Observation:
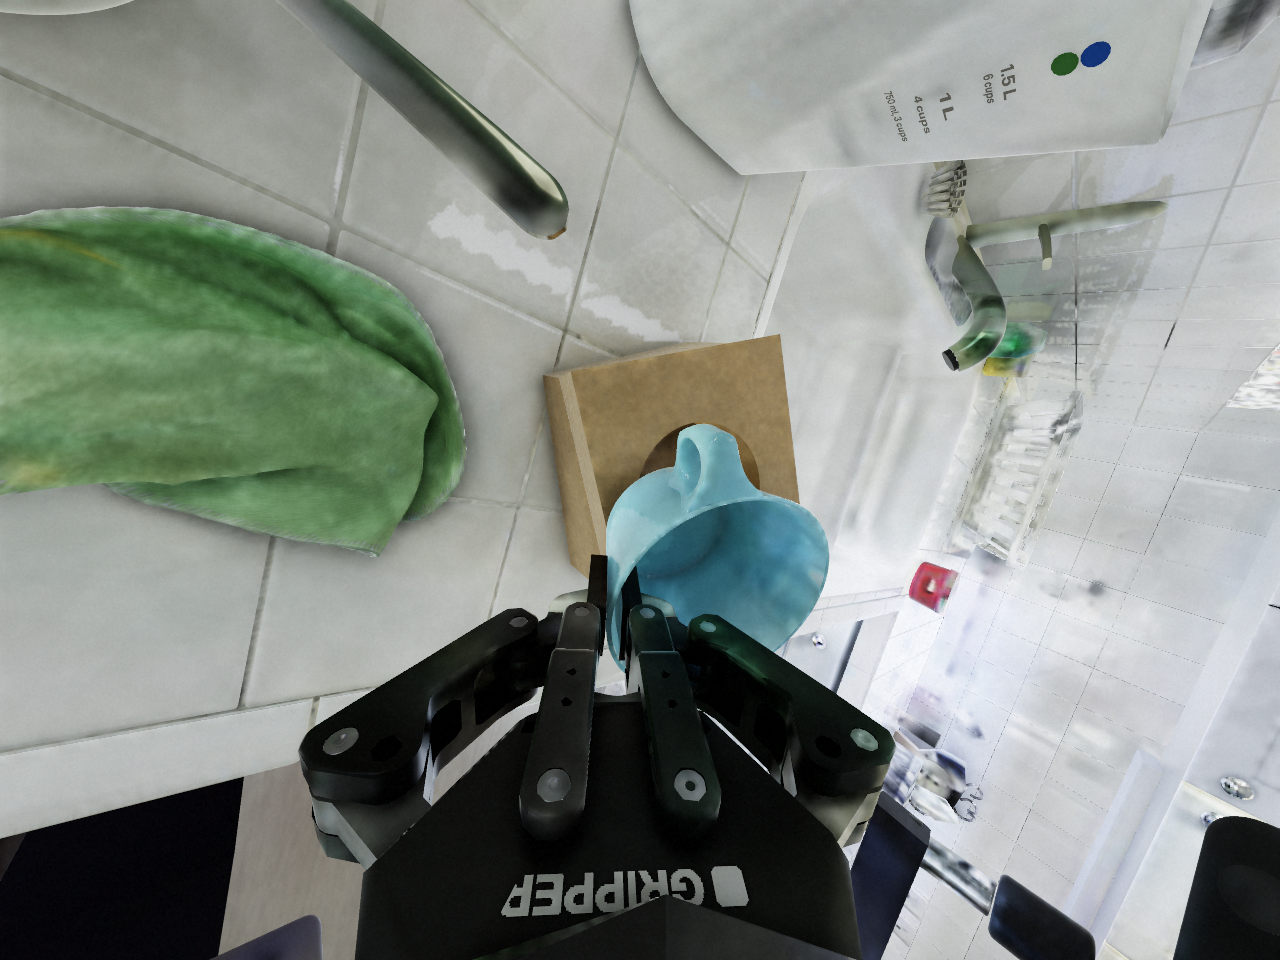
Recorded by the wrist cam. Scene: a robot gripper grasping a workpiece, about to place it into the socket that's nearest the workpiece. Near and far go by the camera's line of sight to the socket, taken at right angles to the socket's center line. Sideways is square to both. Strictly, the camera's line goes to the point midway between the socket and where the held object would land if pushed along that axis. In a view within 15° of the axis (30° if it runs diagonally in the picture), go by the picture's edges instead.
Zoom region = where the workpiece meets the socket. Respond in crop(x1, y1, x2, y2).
crop(450, 340, 860, 750)
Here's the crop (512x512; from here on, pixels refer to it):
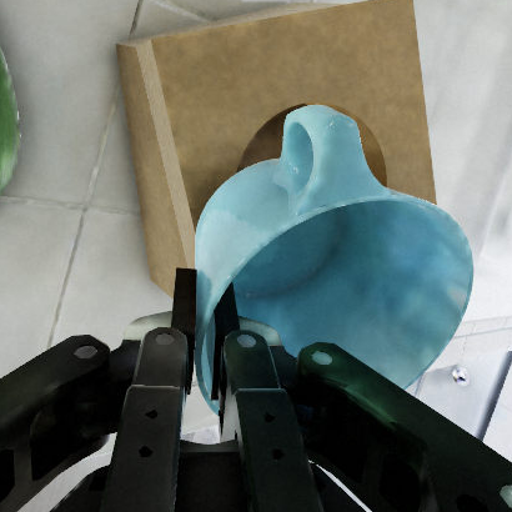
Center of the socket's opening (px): [314, 191]
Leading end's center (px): [270, 227]
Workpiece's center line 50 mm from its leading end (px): [323, 304]
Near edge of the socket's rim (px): [240, 157]
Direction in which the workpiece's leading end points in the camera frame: [-0.31, -0.44, 0.84]
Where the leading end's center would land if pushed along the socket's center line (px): [261, 222]

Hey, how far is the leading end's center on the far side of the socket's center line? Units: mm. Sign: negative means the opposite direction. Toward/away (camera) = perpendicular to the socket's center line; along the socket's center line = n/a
-19

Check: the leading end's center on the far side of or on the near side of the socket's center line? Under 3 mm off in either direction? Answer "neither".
Near side

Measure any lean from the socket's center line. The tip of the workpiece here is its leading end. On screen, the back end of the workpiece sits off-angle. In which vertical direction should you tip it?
Up

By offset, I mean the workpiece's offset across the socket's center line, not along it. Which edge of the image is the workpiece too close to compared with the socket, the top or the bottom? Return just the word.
bottom

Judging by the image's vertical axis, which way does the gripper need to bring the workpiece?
Up
